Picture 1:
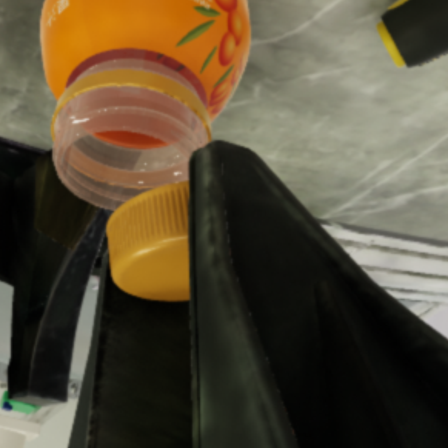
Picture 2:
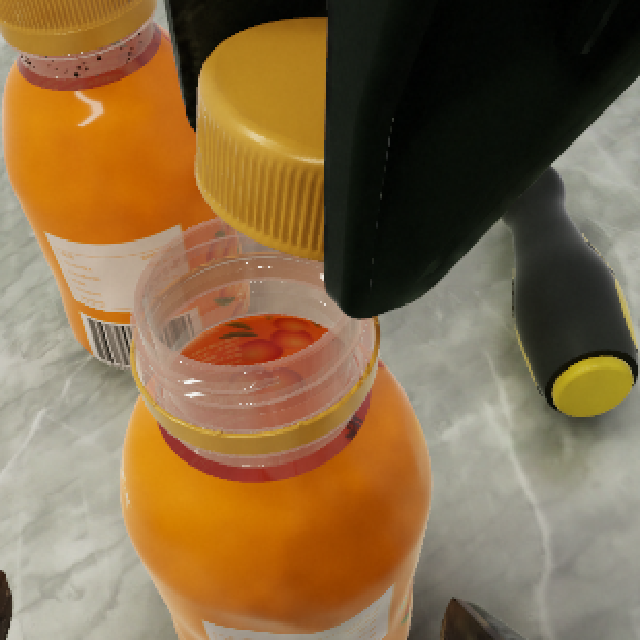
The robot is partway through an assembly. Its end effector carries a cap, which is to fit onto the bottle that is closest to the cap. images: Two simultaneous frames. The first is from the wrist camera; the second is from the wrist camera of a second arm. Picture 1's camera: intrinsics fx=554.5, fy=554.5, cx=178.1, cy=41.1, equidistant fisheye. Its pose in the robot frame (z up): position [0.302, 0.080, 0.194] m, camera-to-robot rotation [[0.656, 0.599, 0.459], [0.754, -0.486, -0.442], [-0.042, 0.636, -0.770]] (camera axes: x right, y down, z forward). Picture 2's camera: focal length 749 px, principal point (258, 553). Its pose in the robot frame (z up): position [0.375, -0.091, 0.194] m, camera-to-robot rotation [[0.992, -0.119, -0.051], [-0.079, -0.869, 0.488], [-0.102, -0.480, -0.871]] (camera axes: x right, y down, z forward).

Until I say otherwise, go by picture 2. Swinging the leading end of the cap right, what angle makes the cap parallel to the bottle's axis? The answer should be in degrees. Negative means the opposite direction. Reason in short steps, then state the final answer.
Leading end at (337, 178)
10 mm back along its center line: (349, 104)
If it were straight, that would be at (336, 108)
The difference has a component of 13.5 px right
At about 7.68 px/mm, that's 13.5 / 7.68 = 1.8 mm
Its tail end leans asin(1.8 / 10) = 10° that way, so its leading end points left
So: 10
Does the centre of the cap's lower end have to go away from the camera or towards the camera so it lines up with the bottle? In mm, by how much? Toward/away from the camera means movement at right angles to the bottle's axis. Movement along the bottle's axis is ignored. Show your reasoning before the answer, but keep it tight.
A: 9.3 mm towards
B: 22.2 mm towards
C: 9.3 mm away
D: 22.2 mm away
Picture 2: leading end at (337, 178), bottle at (245, 285)
Picture 1: leading end at (193, 222), bottle at (126, 174)
Let g be the gap along the axis, d the offset away from picture 2's camera, and s the offset to the right in picture 2
s ≈ 14.4 mm
In picture 2 it looks 12.4 mm out along the axis: 0.75 g + 0.66 d - 0.05 s = 12.4
In picture 1 it looks 9.4 mm out along the axis: 0.81 g - 0.43 d + 0.41 s = 9.4
Solving: g = 9.3 mm, d = 9.3 mm
So: A
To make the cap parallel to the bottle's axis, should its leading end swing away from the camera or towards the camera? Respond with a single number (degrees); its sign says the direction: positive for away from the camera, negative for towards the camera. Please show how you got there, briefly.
Leading end at (337, 178)
10 mm back along its center line: (349, 104)
If it were straight, that would be at (336, 108)
The difference has a component of 3.6 px away from the camera
At about 4.49 px/mm, that's 3.6 / 4.49 = 0.8 mm
Its tail end leans asin(0.8 / 10) = 5° that way, so its leading end points towards the camera
So: 5
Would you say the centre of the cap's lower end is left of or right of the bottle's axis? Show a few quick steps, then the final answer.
Leading end at (337, 178), bottle at (245, 285)
Gap along the axis ≈ 9.3 mm
Pushed straight on, it lands at (337, 233)
Its miss has a component of 95.7 px right
Scale that way ≈ 6.63 px/mm
Offset = 95.7 / 6.63 = 14.4 mm
So: right
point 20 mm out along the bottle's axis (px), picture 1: (116, 247)
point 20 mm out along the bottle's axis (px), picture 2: (227, 160)
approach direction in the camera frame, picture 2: [0.10, 0.48, 0.87]
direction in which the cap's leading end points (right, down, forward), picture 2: [-0.07, 0.55, 0.83]
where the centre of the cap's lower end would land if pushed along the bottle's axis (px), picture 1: (194, 190)
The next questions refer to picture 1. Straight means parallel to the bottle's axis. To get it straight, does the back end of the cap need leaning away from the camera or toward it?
Toward the camera
